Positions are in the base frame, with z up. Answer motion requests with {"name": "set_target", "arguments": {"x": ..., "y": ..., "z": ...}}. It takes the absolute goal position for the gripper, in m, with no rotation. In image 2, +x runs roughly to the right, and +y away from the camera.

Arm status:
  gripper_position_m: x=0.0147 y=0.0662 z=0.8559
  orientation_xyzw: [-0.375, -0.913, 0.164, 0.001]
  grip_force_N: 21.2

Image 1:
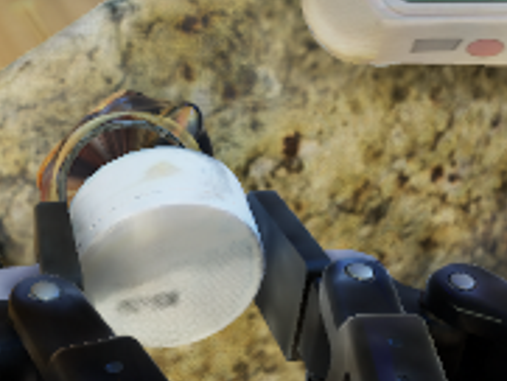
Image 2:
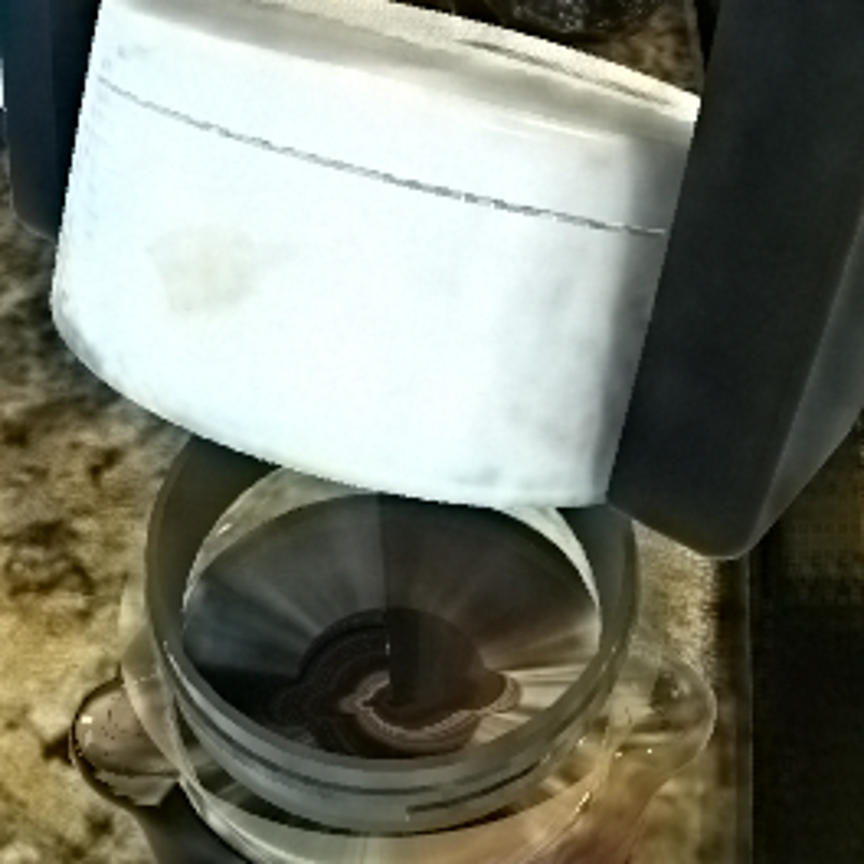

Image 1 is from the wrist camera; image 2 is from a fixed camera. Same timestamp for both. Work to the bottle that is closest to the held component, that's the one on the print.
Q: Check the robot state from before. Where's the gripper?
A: x=0.0147 y=0.0662 z=0.8559
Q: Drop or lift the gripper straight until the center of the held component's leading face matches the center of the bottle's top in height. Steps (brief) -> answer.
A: Now at x=0.0147 y=0.0662 z=0.8559
Move by x=0.0000 y=0.0000 z=-0.0110
x: 0.0147 + 0.0000 = 0.0147
y: 0.0662 + 0.0000 = 0.0662
z: 0.8559 - 0.0110 = 0.8449
=> {"name": "set_target", "arguments": {"x": 0.0147, "y": 0.0662, "z": 0.8449}}
